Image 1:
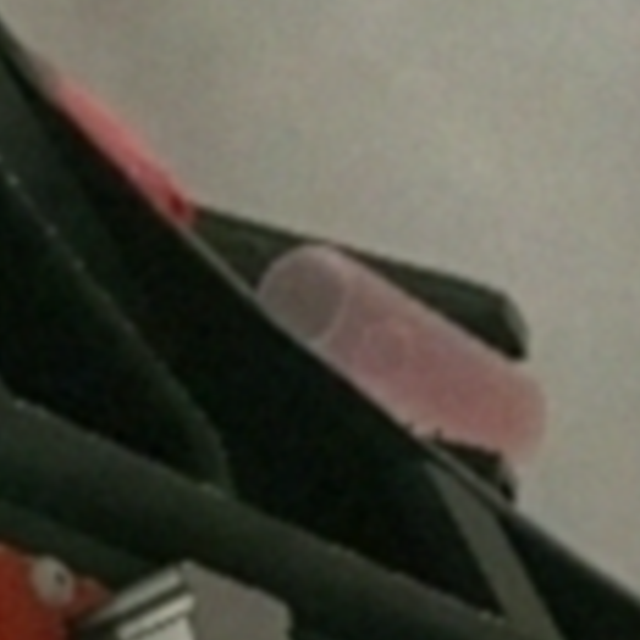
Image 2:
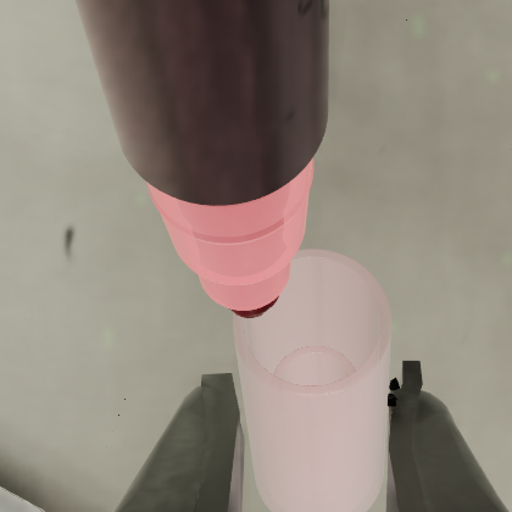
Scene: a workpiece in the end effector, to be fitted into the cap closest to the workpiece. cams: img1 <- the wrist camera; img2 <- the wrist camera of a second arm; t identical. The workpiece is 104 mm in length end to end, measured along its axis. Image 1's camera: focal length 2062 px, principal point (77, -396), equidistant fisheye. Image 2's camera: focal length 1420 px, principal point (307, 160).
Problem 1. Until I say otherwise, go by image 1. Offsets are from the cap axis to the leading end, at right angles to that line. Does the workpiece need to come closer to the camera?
Yes.
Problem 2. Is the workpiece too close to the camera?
No.
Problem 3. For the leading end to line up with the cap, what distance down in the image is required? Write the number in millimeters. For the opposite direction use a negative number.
+0.2
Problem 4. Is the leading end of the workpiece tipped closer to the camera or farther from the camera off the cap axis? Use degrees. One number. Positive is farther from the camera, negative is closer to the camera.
0
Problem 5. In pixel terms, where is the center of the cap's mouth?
(301, 300)
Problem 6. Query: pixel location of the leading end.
(186, 223)
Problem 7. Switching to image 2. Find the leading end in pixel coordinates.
(254, 305)
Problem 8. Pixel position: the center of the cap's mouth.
(312, 320)
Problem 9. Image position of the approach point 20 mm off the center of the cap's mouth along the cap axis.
(306, 206)
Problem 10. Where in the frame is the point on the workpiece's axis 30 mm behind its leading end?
(222, 76)
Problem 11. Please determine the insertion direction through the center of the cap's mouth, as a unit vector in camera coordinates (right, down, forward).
[0.02, 0.48, 0.88]
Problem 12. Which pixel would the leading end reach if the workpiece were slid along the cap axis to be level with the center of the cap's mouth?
(264, 376)
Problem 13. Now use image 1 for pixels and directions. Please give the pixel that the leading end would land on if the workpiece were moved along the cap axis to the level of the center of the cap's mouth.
(267, 276)
